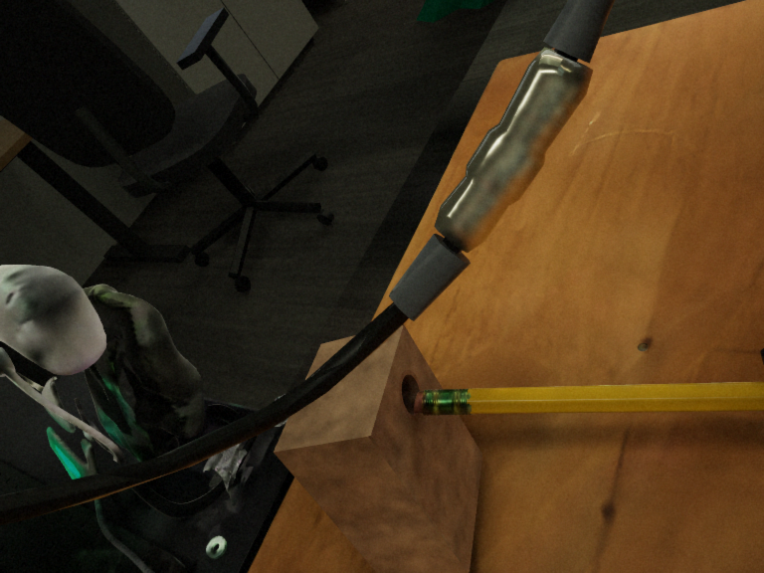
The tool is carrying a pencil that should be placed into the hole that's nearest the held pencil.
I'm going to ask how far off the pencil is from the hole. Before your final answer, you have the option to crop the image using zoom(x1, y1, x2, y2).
zoom(380, 340, 530, 490)
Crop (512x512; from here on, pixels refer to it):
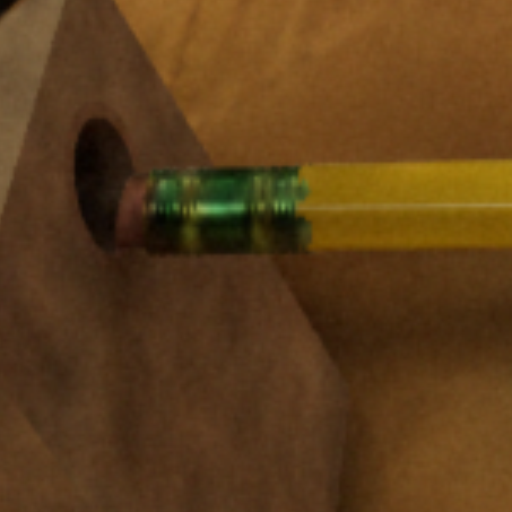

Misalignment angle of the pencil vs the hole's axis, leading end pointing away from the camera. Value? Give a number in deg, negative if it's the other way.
-10

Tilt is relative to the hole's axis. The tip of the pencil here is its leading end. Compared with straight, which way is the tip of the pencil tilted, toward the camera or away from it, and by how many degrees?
Toward the camera, 10°

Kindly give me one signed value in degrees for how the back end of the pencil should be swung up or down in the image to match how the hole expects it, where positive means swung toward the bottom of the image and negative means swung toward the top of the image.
-9°

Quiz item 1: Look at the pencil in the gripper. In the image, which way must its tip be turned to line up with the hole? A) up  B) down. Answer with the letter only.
B
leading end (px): (114, 213)
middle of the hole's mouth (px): (107, 185)
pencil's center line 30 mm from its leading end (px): (430, 208)
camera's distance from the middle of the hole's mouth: 20.2 cm
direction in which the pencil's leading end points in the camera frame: [-0.95, 0.08, 0.32]
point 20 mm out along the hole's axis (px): (298, 148)
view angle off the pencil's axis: 74 degrees
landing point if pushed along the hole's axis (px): (108, 215)
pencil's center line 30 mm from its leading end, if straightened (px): (410, 158)
